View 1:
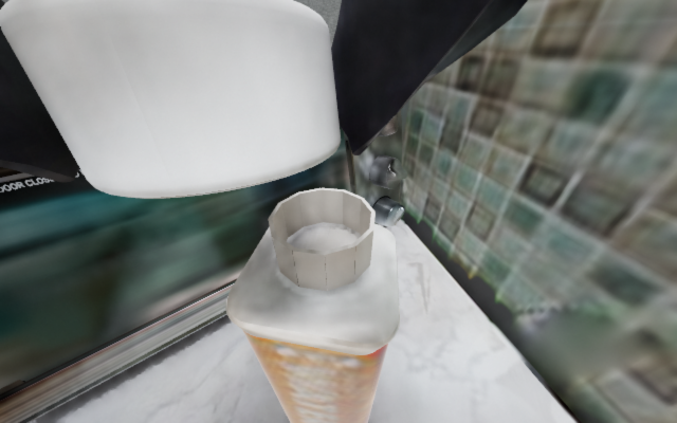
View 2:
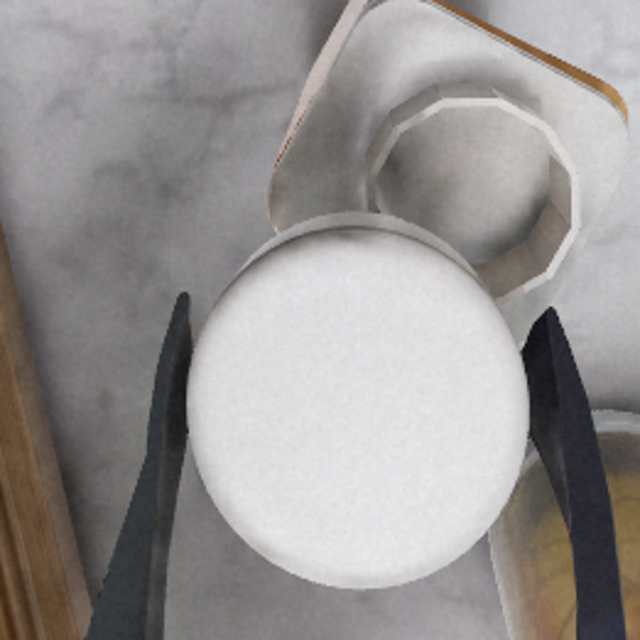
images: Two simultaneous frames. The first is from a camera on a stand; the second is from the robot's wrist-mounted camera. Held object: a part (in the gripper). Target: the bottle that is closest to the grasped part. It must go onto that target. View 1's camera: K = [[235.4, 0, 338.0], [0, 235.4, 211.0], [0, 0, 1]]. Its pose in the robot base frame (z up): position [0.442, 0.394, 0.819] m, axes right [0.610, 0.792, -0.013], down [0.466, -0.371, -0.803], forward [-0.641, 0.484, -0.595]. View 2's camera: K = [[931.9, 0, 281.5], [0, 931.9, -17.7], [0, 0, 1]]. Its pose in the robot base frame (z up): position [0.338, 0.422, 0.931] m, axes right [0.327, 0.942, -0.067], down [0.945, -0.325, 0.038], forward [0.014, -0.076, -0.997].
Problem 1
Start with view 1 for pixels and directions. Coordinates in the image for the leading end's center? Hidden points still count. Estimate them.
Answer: [235, 156]

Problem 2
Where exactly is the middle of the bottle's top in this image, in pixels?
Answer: [322, 215]

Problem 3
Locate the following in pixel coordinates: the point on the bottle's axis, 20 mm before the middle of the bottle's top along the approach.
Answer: [319, 161]

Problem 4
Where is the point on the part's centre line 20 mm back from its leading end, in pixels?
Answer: [201, 31]

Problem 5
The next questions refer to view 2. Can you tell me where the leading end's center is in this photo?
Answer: [357, 364]

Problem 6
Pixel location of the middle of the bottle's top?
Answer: [473, 203]

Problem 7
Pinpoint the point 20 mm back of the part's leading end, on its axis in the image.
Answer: [358, 412]

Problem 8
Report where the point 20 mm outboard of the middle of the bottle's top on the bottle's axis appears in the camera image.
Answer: [491, 239]

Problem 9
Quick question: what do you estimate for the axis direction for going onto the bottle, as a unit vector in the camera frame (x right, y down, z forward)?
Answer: [0.07, -0.04, 1.00]

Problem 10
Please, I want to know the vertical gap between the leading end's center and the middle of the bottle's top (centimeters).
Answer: 3.08 cm

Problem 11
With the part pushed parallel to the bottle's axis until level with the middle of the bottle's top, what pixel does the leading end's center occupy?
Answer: [354, 285]

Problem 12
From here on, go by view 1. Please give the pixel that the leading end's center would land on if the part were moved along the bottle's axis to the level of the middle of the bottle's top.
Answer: [266, 261]

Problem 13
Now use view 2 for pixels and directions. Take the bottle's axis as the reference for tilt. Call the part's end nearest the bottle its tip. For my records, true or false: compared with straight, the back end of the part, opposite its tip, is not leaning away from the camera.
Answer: True

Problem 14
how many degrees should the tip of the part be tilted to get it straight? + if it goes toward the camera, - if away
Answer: +9°

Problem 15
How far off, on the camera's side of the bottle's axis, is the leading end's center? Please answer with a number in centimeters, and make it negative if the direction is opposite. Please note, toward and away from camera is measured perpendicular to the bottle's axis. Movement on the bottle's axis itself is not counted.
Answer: -0.99

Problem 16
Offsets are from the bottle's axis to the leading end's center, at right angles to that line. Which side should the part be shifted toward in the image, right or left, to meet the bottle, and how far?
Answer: Right, 23.1 mm
